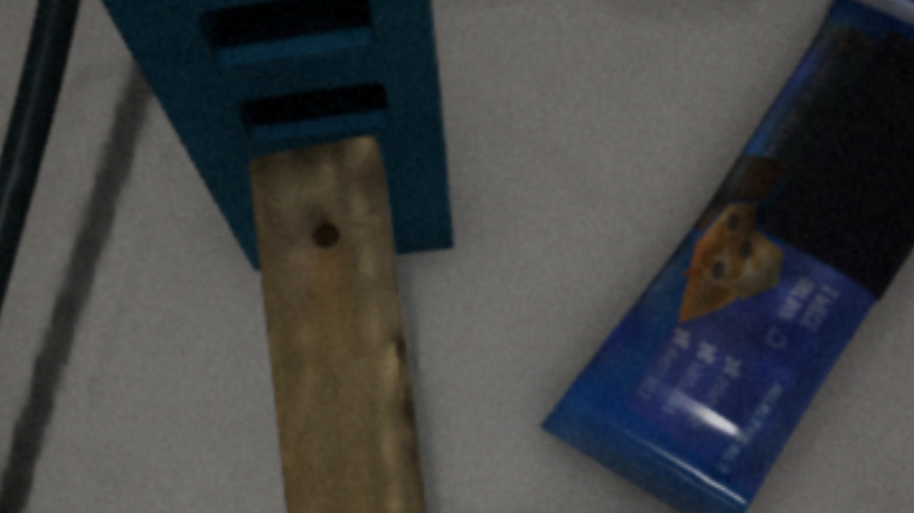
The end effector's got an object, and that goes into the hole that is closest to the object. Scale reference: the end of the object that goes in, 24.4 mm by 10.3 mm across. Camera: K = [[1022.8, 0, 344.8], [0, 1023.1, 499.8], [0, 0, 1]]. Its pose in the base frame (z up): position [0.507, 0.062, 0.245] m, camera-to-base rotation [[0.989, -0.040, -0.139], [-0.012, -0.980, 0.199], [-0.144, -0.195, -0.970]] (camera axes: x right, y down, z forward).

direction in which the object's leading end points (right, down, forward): [-0.11, -0.97, 0.22]
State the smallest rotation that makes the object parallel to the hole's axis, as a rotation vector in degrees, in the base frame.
[1, 0, -3]
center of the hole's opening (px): [314, 113]
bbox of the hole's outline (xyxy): [232, 80, 391, 143]
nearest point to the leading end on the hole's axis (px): [317, 173]
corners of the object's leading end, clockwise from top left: [246, 155], [374, 129], [382, 157], [259, 181]
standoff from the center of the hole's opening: 13 mm
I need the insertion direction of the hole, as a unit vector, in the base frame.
[-0.04, 1.00, 0.00]
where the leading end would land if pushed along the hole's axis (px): [312, 94]
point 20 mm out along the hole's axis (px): [319, 207]
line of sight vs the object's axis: 58.4°
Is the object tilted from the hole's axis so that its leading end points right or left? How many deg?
left, 3.3°
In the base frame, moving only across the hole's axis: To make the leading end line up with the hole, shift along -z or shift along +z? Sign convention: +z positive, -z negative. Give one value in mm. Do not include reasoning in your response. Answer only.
-6
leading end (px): [315, 156]
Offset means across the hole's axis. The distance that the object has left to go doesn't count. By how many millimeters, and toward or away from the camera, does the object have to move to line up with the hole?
6 mm away from the camera.
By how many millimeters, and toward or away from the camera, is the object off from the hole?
6 mm toward the camera.
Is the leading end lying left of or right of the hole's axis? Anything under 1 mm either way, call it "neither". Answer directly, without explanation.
neither
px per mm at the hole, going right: 5.1
